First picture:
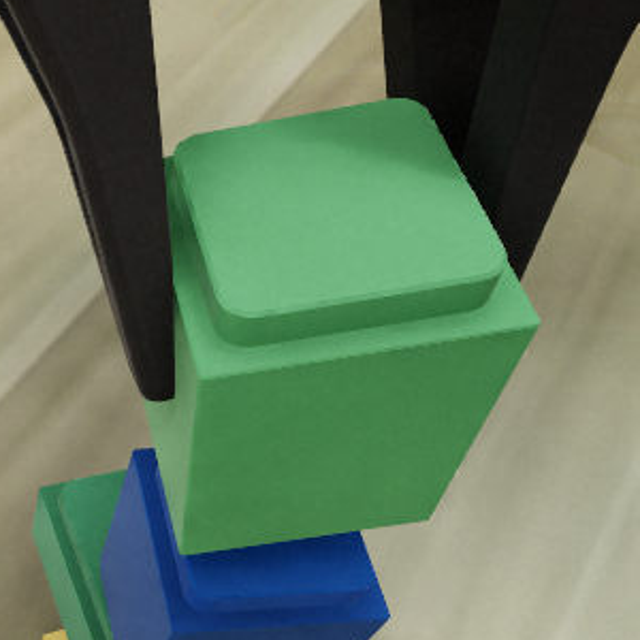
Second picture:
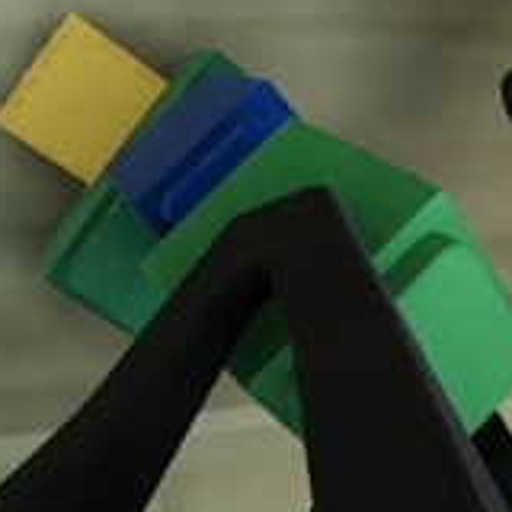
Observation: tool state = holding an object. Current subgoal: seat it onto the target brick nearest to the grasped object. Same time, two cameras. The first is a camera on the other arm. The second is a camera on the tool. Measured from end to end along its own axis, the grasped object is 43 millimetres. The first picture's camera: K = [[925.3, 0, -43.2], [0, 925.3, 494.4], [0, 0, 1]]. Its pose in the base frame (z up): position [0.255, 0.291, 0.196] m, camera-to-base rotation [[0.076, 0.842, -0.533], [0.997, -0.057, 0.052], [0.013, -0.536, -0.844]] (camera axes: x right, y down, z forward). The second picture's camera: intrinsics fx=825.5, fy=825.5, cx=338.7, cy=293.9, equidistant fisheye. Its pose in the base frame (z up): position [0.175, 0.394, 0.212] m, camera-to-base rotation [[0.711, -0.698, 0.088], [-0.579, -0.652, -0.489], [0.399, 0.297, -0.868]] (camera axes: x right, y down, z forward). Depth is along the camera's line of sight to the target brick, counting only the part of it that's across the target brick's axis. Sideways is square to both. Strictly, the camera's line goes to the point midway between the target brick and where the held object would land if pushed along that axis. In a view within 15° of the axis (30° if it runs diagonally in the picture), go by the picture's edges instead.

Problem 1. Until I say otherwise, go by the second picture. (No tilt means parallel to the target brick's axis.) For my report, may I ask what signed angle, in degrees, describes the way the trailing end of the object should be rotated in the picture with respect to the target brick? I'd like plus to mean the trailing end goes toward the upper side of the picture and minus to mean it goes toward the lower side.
+7.1°

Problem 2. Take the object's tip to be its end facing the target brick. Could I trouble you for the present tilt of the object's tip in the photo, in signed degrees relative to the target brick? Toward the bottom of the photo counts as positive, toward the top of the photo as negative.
-7.1°

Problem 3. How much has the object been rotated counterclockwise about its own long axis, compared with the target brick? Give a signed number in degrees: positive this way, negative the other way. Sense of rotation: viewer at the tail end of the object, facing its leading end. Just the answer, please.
0.2

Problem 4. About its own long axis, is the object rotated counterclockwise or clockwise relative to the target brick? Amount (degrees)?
counterclockwise, 0.2°

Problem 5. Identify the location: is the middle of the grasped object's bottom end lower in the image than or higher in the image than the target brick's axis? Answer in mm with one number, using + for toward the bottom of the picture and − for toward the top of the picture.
4

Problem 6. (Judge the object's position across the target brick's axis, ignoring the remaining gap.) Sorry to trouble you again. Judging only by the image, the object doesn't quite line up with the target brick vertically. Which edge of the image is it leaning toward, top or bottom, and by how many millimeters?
Bottom, 4 mm

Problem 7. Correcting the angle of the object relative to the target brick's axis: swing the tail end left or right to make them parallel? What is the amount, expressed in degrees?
left, 6.6°

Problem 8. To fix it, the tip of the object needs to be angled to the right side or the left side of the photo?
It needs to be angled to the right side.

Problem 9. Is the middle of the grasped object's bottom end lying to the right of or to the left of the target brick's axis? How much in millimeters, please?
left, 3 mm

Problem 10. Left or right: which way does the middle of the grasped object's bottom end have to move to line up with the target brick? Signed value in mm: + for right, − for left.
3

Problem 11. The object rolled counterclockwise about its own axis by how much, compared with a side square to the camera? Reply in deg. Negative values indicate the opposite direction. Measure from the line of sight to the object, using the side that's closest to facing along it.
-7.5
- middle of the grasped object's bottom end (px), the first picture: (271, 441)
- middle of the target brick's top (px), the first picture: (264, 512)
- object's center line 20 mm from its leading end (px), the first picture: (293, 348)
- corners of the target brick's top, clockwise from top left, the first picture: (157, 443), (327, 433), (382, 588), (194, 600)
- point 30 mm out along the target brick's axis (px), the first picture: (338, 381)
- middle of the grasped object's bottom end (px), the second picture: (272, 252)
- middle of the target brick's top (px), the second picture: (266, 211)
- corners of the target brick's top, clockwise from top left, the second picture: (158, 211), (275, 101), (366, 212), (259, 316)
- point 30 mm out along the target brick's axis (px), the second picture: (336, 256)
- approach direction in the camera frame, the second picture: [-0.40, -0.30, 0.87]
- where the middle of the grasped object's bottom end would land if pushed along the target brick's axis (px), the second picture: (251, 235)
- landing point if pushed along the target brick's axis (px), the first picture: (248, 485)

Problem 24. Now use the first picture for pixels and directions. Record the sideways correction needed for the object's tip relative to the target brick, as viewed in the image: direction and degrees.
Left, 7.4°

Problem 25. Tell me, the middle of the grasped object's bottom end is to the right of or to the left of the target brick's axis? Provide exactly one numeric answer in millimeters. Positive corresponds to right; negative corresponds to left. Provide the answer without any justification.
-4

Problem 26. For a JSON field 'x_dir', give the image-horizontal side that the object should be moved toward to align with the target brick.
right
